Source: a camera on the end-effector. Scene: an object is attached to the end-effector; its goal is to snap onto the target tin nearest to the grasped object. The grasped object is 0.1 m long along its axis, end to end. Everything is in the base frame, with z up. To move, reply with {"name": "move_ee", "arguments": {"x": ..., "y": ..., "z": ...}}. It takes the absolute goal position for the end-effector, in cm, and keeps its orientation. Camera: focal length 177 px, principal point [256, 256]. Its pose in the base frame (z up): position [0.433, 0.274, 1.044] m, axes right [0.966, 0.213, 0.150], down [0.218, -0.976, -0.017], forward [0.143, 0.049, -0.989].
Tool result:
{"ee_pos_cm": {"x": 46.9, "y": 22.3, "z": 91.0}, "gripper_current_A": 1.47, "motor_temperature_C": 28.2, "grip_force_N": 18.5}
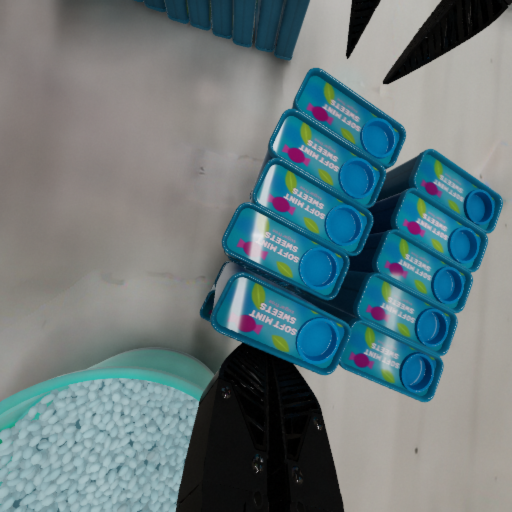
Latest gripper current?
1.47 A
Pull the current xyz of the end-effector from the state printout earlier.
{"x": 46.9, "y": 22.3, "z": 91.0}
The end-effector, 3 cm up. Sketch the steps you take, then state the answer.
Now at {"x": 46.9, "y": 22.3, "z": 91.0}
Move by {"x": 0.0, "y": 0.0, "z": 3.0}
x: 46.9 + 0.0 = 46.9
y: 22.3 + 0.0 = 22.3
z: 91.0 + 3.0 = 94.0
Final answer: {"name": "move_ee", "arguments": {"x": 46.9, "y": 22.3, "z": 94.0}}
